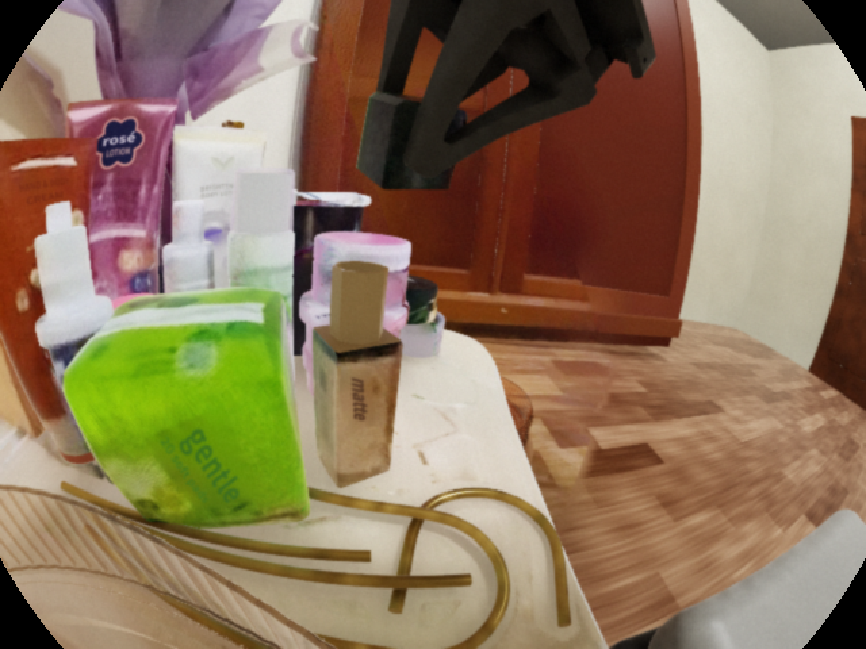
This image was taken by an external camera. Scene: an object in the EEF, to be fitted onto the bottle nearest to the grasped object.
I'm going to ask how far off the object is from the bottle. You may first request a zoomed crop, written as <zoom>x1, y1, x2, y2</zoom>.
<zoom>270, 20, 570, 320</zoom>
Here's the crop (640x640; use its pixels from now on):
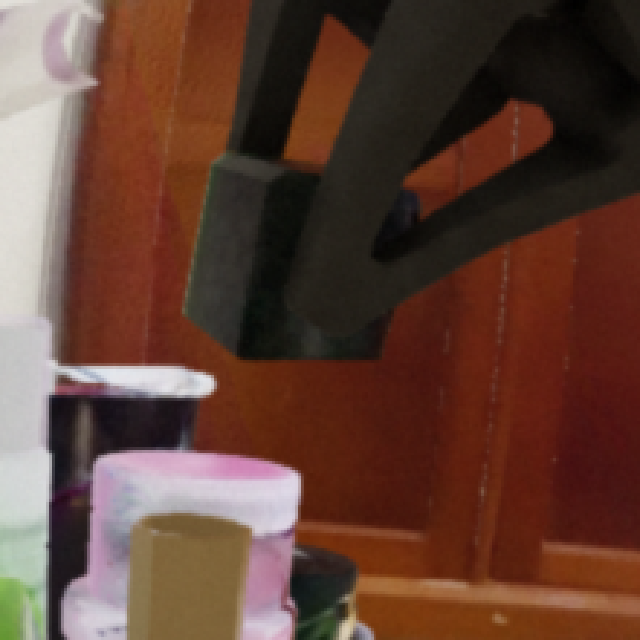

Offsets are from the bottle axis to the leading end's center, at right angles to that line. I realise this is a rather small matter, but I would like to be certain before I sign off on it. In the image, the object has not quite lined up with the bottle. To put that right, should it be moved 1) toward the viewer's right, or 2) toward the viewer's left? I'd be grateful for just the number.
2

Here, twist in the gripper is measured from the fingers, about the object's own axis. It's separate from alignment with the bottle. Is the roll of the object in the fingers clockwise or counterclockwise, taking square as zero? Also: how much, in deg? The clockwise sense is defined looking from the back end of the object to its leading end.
1° clockwise

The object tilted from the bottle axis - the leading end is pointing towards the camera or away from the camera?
Away

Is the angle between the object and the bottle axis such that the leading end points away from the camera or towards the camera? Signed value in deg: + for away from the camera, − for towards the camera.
+21

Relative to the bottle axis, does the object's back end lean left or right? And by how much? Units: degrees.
4° right

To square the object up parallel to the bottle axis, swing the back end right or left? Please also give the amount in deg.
4° left

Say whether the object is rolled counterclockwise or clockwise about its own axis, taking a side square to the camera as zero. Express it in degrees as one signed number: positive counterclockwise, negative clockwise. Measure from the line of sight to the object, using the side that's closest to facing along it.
+33

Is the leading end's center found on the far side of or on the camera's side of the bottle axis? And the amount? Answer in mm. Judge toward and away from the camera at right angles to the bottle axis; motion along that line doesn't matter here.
Hard to tell from this view: probably between 2.0 mm to the far side and 13.0 mm to the far side. A closer look or another angle would help.
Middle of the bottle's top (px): (192, 525)
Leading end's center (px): (281, 334)
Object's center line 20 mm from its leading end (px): (303, 236)
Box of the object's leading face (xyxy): [179, 312, 385, 361]
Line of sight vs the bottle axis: 78°
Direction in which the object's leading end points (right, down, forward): [-0.24, 0.73, 0.64]
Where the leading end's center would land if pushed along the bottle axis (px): (258, 524)
